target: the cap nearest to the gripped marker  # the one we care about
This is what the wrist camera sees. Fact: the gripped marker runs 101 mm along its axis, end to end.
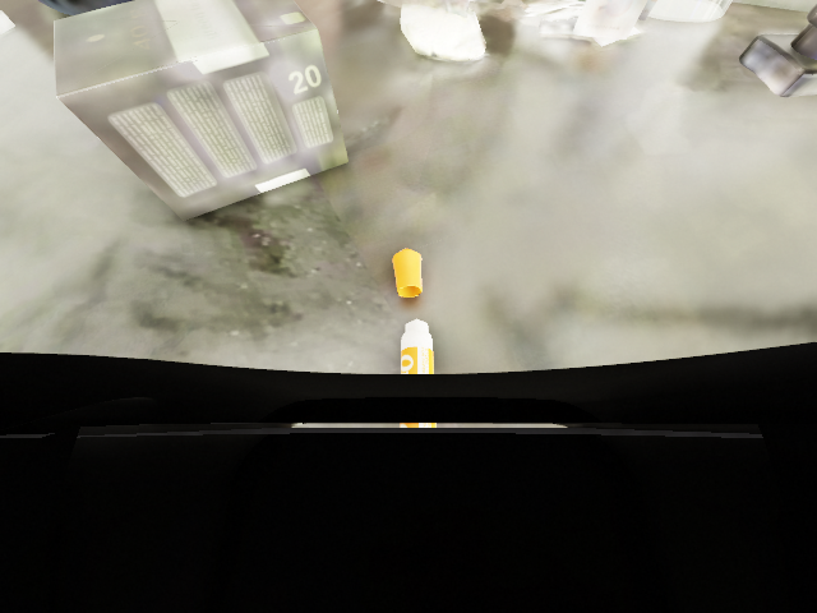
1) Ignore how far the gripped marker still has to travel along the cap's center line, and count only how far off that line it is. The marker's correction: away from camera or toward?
Away from the camera.
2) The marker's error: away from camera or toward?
Toward the camera.
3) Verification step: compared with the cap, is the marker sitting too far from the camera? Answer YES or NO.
NO
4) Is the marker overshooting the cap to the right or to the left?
right
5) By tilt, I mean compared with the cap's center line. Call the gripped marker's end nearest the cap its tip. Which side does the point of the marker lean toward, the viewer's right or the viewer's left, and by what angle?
The viewer's right, 4°
